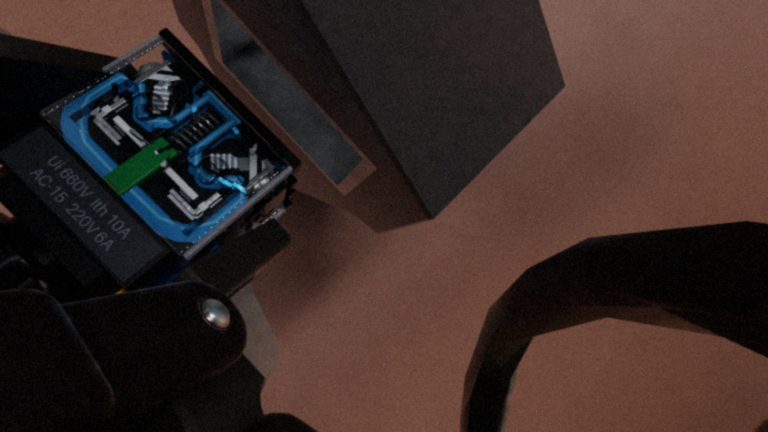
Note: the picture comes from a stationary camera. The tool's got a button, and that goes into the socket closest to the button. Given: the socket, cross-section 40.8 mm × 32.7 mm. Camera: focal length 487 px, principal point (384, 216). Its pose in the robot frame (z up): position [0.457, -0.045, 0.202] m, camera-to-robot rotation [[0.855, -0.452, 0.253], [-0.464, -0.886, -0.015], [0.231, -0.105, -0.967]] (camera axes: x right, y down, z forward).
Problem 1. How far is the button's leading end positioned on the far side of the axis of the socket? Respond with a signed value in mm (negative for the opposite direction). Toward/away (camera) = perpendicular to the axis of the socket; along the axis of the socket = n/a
+1.8

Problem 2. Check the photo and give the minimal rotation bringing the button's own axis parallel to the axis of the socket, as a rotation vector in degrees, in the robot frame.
[2, -8, 0]

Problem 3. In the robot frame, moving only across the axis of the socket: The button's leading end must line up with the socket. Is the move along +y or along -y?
-y

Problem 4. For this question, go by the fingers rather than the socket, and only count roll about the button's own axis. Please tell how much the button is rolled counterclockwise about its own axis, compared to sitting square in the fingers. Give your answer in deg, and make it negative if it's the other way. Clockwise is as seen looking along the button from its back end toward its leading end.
+7

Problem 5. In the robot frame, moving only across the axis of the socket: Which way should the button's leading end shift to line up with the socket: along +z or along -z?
+z

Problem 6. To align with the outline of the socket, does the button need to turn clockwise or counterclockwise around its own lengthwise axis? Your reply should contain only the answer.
Clockwise

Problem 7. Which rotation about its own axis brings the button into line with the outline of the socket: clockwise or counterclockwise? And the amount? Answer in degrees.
Clockwise, 8 degrees

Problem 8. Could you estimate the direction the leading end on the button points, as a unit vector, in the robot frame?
[0.95, 0.26, -0.15]

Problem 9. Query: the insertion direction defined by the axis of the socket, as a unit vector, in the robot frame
[0.96, 0.27, 0.00]

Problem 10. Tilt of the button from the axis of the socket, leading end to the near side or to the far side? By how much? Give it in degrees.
Far side, 8 degrees

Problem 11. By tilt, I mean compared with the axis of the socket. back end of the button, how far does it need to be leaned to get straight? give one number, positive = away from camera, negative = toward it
+8°
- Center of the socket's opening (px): (283, 104)
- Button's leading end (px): (236, 128)
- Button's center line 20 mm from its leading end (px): (158, 187)
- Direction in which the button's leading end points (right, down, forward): [0.66, -0.65, 0.38]
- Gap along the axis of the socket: 10.8 mm
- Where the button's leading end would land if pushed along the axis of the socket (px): (274, 96)
